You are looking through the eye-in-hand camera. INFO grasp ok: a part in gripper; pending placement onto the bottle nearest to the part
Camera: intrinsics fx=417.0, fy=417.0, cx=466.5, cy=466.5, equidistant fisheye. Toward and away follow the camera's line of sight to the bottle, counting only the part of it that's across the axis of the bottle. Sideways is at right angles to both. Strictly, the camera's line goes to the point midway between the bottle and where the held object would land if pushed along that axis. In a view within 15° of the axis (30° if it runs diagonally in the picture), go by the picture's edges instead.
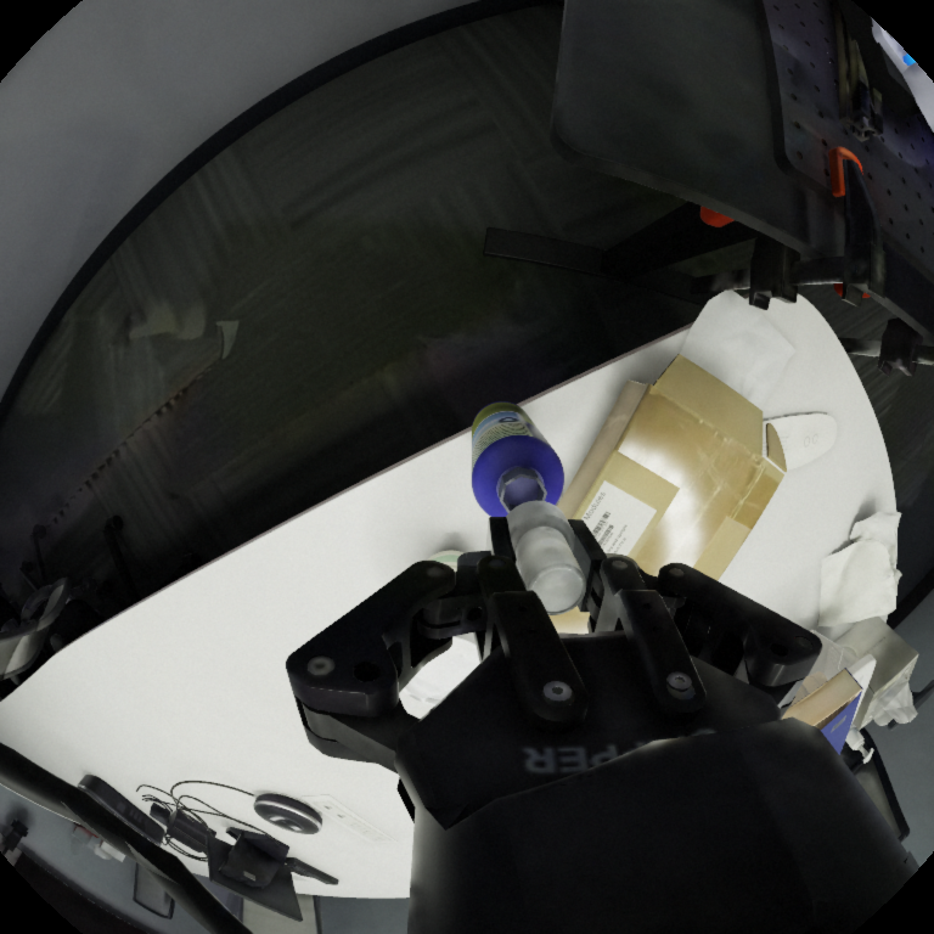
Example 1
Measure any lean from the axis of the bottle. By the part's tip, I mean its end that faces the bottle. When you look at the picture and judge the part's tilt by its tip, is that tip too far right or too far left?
The tip is too far left.
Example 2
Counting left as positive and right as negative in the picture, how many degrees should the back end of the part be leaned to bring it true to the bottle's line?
2°
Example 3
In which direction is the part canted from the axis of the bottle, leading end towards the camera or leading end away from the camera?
Away
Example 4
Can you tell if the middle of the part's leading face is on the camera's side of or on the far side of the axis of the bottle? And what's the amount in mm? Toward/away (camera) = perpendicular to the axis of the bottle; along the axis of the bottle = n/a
2.5 mm to the far side
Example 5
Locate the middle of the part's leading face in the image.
x=534, y=533
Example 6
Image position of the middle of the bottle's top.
x=523, y=496
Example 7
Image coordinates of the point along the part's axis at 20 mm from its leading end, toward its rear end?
x=543, y=554
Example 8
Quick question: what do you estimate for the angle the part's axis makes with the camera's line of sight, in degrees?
26
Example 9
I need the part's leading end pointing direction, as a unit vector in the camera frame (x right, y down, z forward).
[-0.01, -0.25, 0.97]
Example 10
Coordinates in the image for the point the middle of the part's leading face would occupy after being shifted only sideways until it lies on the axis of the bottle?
x=534, y=527
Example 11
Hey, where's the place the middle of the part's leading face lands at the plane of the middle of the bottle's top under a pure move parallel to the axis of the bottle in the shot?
x=524, y=501
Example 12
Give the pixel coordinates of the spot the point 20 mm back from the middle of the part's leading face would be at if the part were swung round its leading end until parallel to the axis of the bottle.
x=542, y=557
